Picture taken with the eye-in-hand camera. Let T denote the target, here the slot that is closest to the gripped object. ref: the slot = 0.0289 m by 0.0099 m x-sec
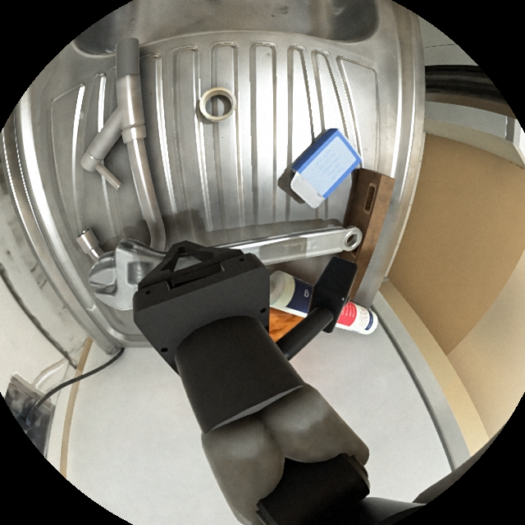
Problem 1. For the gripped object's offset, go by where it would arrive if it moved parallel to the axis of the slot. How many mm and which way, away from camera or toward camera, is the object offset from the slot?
8.7 mm toward the camera.
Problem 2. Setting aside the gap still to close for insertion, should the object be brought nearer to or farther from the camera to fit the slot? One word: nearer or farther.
farther
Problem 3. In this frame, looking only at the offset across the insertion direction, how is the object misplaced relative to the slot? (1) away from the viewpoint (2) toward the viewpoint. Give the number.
2
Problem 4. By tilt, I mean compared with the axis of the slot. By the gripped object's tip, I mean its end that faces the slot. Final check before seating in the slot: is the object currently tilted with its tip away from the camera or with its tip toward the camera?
It is tilted with its tip 2° away from the camera.
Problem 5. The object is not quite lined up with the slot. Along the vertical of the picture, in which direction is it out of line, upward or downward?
Upward
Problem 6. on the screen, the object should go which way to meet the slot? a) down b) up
a
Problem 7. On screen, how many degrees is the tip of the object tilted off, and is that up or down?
7°, up
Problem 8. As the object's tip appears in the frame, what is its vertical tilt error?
Tip tilted up
